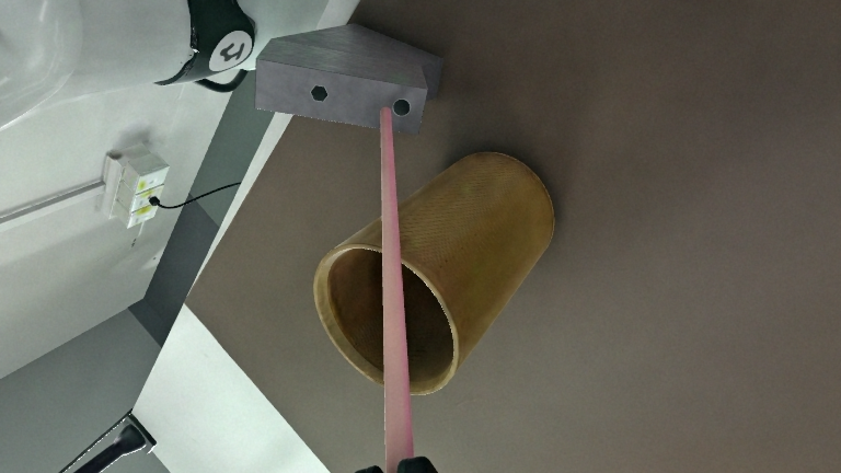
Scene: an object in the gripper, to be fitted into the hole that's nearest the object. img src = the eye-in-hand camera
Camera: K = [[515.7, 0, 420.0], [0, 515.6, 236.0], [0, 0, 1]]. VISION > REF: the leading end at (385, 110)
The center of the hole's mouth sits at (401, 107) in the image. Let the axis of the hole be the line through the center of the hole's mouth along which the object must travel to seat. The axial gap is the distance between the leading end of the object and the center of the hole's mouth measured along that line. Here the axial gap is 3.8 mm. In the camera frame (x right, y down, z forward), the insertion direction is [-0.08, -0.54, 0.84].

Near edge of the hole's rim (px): (400, 99)
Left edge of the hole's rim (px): (393, 108)
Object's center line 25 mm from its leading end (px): (386, 137)
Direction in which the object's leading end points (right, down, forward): [-0.07, -0.68, 0.73]
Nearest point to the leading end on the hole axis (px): (402, 110)
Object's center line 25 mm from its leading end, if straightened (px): (386, 128)
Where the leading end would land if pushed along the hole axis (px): (385, 107)
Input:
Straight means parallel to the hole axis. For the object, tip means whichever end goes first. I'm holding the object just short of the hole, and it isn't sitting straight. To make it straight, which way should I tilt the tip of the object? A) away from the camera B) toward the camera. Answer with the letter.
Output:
A
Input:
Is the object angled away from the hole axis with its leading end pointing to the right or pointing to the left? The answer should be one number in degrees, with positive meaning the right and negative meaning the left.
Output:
1
